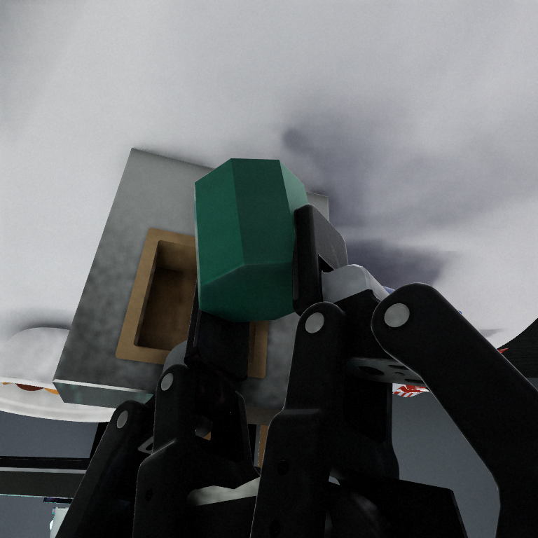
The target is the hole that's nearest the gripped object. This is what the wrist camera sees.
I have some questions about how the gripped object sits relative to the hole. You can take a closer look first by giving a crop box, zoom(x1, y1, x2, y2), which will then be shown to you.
zoom(110, 130, 410, 430)
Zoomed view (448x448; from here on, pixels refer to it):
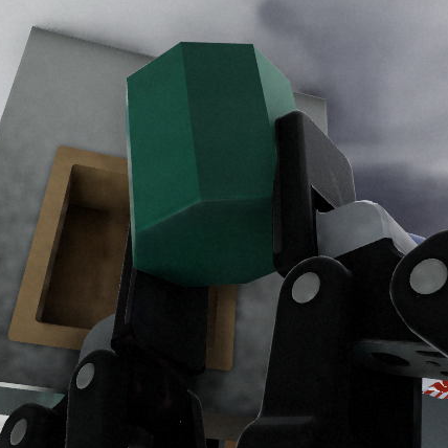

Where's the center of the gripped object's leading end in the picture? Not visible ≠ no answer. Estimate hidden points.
(205, 212)

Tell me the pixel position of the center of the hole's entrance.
(140, 251)

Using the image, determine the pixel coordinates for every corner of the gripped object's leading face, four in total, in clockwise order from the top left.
(161, 148), (231, 147), (253, 284), (174, 289)

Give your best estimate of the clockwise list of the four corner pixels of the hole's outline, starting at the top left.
(72, 163), (225, 194), (214, 348), (34, 321)

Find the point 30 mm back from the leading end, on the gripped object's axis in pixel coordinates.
(223, 135)

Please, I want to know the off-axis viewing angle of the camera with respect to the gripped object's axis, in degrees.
32.2°

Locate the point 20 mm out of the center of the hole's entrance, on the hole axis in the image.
(153, 212)

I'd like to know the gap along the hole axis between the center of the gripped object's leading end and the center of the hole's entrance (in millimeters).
16.6 mm

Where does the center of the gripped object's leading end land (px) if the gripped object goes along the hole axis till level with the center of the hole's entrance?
(190, 243)

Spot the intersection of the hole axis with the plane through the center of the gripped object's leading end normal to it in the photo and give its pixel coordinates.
(150, 219)

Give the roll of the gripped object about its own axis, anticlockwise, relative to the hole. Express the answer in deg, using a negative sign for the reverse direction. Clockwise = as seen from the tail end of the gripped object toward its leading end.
+10.7

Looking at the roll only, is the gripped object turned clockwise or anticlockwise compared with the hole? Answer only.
anticlockwise

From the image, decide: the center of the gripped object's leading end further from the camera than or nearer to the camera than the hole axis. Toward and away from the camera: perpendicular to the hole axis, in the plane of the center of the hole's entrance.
further

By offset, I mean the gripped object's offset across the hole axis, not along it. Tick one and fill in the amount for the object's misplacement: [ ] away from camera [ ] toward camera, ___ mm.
Away from camera, 7.7 mm

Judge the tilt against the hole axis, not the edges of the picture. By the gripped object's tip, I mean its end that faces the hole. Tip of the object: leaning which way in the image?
Right

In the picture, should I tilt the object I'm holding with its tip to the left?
Yes

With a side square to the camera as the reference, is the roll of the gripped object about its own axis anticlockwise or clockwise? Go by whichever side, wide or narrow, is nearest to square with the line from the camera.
anticlockwise

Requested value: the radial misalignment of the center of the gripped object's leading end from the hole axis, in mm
13.7 mm
